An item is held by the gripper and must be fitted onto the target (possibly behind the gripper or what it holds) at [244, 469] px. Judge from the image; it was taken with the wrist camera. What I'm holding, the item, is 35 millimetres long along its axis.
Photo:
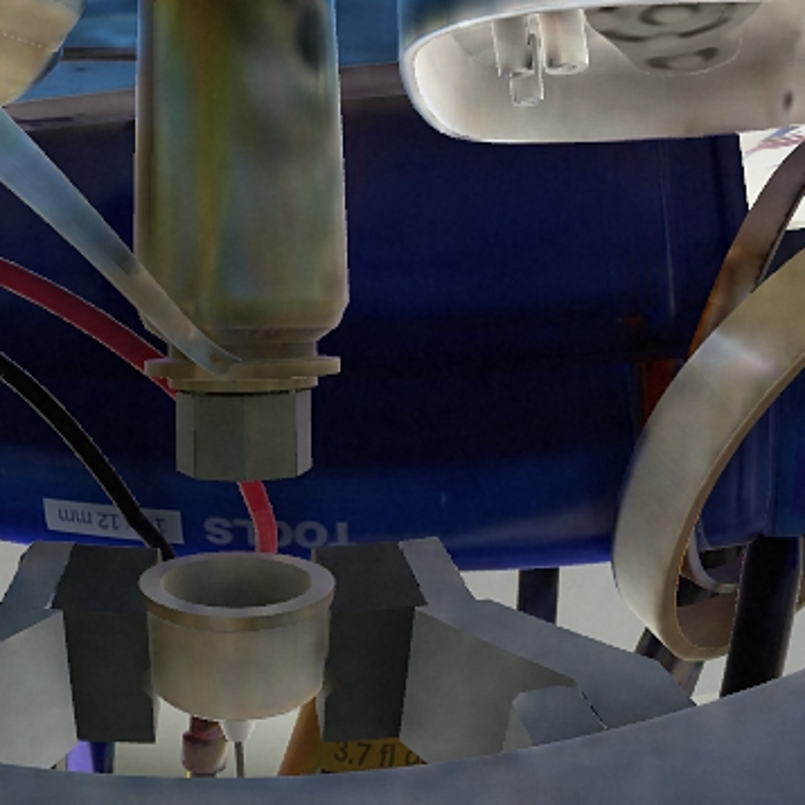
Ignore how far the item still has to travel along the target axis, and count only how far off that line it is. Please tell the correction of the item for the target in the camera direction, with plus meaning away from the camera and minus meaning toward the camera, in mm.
+3.0 mm
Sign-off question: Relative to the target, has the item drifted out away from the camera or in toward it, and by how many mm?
In toward the camera, 3.0 mm
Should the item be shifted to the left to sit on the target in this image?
No
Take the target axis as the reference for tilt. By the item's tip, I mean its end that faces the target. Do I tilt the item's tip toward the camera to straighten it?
No.
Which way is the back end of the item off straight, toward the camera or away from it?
Away from the camera, by 2°.
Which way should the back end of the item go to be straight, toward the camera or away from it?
Toward the camera, by 2°.
